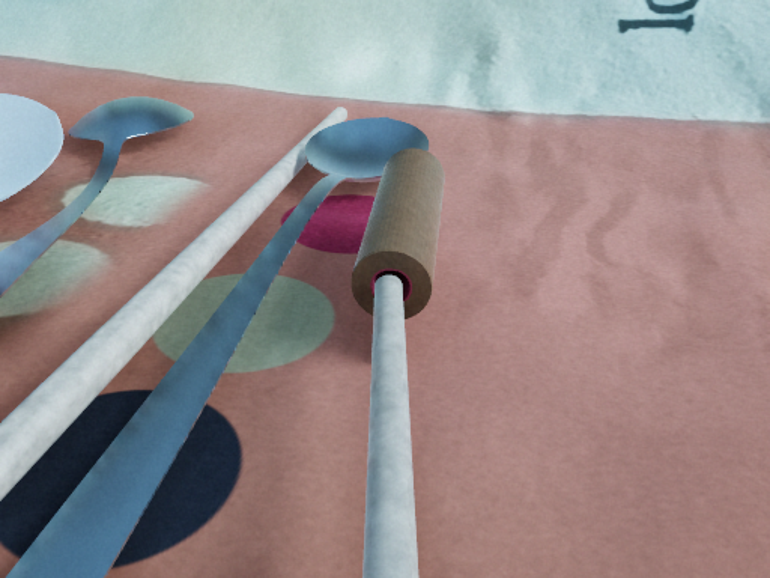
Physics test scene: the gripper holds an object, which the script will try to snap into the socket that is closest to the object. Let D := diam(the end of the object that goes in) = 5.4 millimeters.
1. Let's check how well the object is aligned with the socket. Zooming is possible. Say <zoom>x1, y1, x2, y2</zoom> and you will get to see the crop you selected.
<zoom>300, 220, 480, 400</zoom>
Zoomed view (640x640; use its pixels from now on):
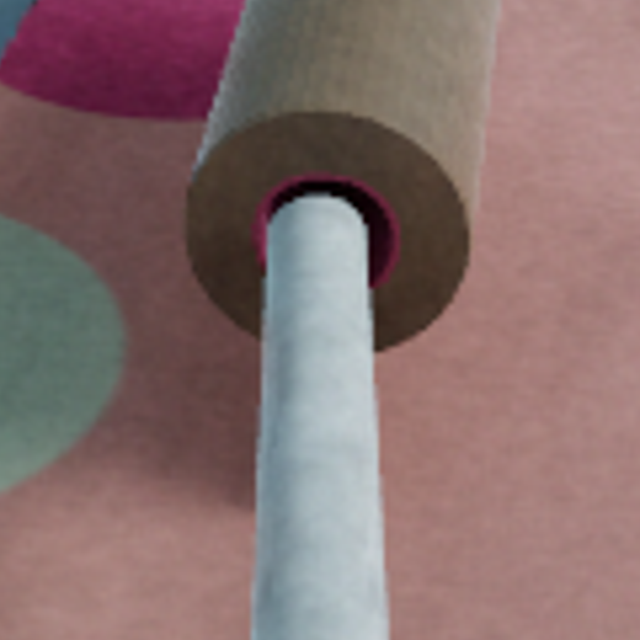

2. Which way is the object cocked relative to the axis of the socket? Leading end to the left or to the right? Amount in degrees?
7° left

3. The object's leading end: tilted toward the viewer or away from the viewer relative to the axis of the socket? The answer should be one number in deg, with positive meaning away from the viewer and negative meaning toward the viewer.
-2

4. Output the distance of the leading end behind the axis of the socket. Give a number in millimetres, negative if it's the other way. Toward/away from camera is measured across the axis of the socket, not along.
-2
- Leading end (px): (316, 225)
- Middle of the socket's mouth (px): (326, 238)
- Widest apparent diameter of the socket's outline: 135 px
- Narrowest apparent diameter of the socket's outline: 115 px
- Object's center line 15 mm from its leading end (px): (318, 419)
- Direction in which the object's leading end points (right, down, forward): [0.00, -0.55, 0.83]
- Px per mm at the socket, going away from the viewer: 17.7
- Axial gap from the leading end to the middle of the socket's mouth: 2 mm
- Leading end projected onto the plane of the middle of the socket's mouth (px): (321, 201)
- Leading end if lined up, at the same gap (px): (321, 262)
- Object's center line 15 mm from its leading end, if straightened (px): (278, 404)
